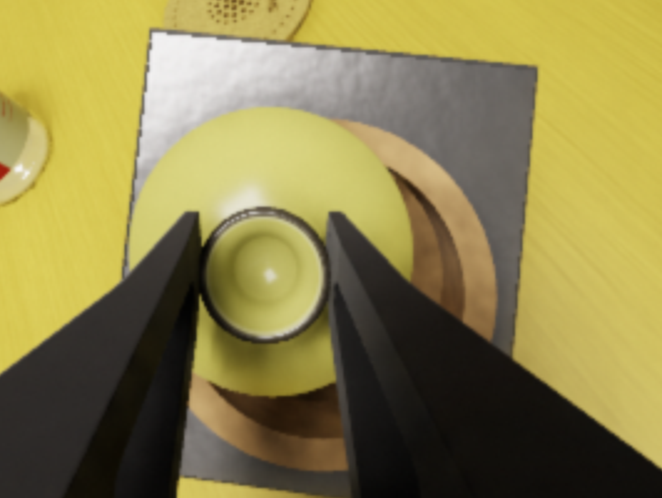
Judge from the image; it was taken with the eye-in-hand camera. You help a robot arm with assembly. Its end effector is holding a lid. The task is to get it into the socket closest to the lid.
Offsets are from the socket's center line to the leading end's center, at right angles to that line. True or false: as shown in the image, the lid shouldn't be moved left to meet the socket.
True
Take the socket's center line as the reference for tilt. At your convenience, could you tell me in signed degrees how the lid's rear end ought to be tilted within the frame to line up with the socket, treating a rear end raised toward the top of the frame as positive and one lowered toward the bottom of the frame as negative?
-2°
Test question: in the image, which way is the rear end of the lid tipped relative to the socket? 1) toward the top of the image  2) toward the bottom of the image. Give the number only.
1
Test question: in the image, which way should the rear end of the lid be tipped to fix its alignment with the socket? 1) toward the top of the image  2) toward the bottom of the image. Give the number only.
2
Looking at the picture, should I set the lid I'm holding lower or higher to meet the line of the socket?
lower
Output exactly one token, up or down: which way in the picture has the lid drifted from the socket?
up
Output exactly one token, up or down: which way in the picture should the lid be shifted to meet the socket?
down
